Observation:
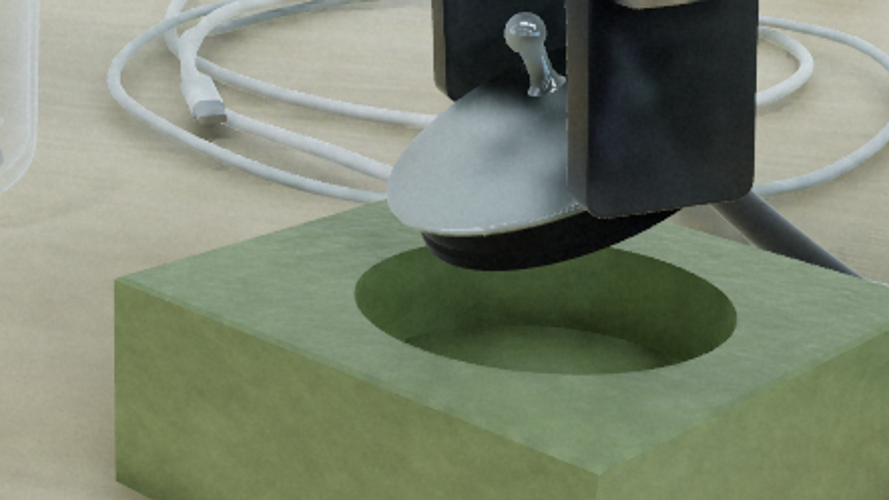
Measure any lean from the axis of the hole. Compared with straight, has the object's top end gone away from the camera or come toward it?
Toward

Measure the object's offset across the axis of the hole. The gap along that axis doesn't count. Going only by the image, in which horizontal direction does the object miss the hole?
Rightward

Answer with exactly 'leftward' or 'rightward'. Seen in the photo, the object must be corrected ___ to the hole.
leftward

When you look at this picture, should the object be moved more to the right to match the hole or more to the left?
left

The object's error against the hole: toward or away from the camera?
Toward

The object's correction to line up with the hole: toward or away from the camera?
Away

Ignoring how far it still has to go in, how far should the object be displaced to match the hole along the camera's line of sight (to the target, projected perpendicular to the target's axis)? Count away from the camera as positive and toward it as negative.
+11.7 mm

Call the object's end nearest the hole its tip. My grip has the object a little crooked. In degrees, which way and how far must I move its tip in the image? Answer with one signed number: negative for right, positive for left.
24°
